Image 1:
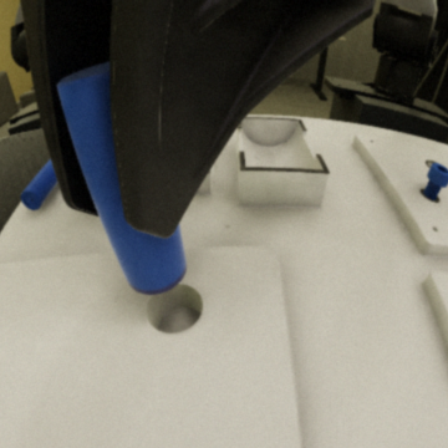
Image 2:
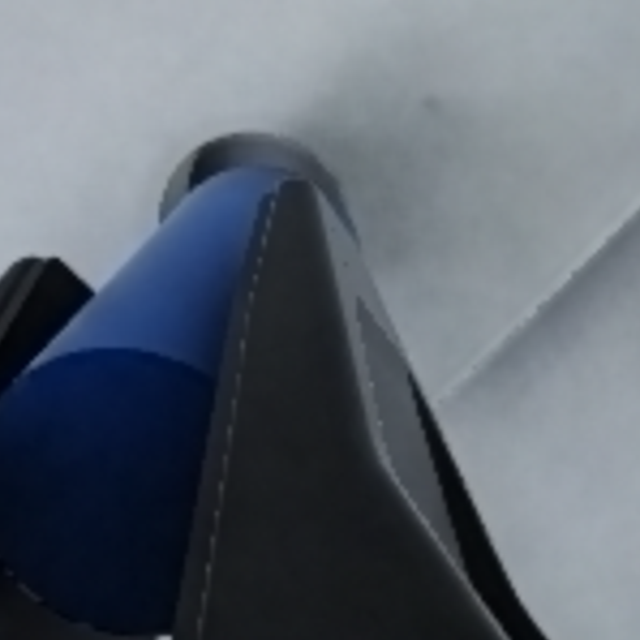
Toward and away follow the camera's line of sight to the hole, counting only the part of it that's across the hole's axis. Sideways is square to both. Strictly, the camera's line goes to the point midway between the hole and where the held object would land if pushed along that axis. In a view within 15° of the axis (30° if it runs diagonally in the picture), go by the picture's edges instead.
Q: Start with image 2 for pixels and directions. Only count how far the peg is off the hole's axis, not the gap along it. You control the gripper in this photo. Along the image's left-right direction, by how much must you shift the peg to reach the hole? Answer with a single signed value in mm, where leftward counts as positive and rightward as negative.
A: +3 mm
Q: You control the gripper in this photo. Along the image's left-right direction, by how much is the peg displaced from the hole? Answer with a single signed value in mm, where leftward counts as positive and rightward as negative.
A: -3 mm
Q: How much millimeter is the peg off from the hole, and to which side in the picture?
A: 3 mm to the right
